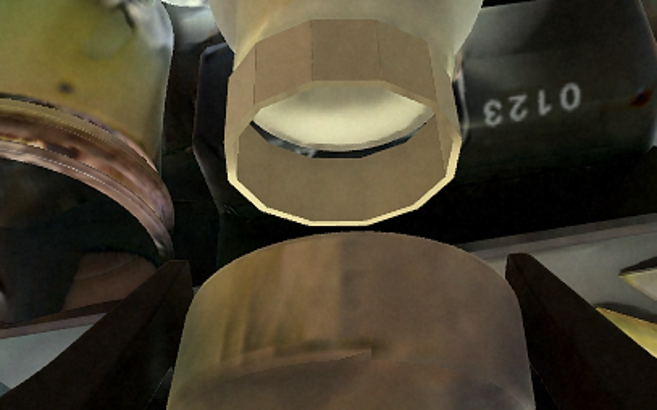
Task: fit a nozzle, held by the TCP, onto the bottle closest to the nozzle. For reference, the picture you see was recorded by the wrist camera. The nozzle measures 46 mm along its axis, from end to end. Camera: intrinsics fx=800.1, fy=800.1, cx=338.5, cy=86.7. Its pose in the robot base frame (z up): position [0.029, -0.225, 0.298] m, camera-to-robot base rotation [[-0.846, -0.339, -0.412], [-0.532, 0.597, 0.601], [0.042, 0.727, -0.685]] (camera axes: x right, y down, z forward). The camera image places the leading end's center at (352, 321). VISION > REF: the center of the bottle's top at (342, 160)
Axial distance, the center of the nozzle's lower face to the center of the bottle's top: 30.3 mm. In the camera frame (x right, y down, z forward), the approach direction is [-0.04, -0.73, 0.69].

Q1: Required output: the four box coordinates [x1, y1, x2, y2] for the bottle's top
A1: [224, 79, 461, 226]
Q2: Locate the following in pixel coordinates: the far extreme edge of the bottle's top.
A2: (346, 226)
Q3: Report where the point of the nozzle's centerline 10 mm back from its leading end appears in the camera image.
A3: (354, 391)
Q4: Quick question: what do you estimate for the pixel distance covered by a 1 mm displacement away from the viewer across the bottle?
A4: 3.8
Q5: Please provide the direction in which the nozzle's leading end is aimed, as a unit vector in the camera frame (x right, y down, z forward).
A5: [-0.02, -0.66, 0.75]
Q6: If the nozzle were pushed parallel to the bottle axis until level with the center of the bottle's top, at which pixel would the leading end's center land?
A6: (342, 145)
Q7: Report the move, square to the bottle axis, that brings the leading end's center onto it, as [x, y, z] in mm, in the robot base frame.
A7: [-2.1, 3.3, 0.0]
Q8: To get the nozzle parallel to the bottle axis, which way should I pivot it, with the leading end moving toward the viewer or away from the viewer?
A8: toward
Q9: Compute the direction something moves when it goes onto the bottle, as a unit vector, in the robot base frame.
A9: [0.00, 0.00, -1.00]
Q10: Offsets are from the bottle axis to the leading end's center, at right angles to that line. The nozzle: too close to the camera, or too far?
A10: Too close
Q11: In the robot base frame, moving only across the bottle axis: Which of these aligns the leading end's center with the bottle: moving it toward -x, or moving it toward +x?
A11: -x
